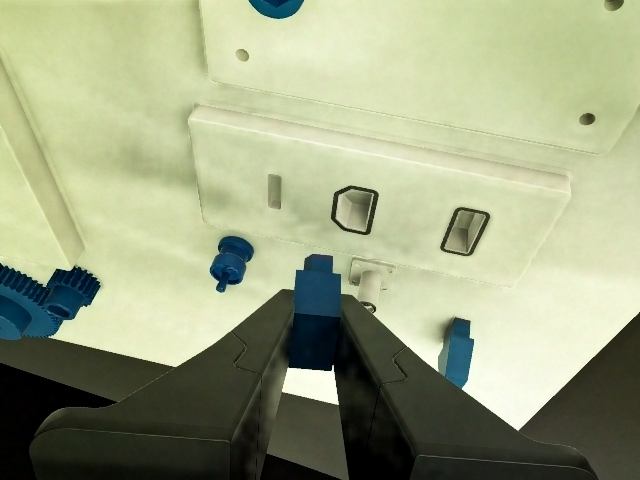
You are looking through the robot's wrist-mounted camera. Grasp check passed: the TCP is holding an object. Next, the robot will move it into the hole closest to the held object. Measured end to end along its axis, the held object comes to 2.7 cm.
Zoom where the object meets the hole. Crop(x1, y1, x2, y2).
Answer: crop(110, 150, 440, 480)
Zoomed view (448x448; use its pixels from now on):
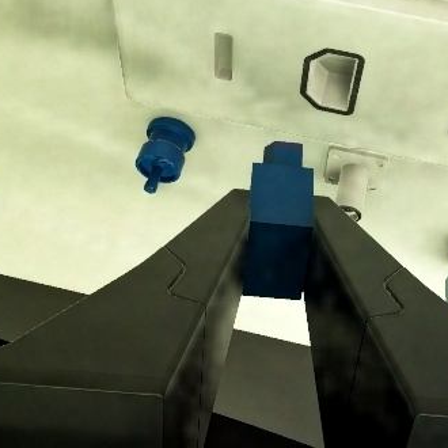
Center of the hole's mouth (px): x=330, y=82
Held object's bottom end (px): x=280, y=170
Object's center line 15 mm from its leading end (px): x=277, y=219
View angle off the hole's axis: 48°
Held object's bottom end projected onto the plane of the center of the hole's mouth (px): x=306, y=70

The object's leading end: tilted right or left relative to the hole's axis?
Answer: Left

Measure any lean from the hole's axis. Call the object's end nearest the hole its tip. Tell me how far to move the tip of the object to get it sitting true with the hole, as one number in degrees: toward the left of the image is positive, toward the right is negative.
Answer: -8°

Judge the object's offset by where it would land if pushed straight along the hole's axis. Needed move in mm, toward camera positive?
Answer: -1.9 mm

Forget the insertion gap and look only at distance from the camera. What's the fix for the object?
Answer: Move it away from the camera.

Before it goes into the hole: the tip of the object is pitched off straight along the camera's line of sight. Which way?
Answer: Away from the lens

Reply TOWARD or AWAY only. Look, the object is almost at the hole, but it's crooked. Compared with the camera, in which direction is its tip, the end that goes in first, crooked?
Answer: AWAY
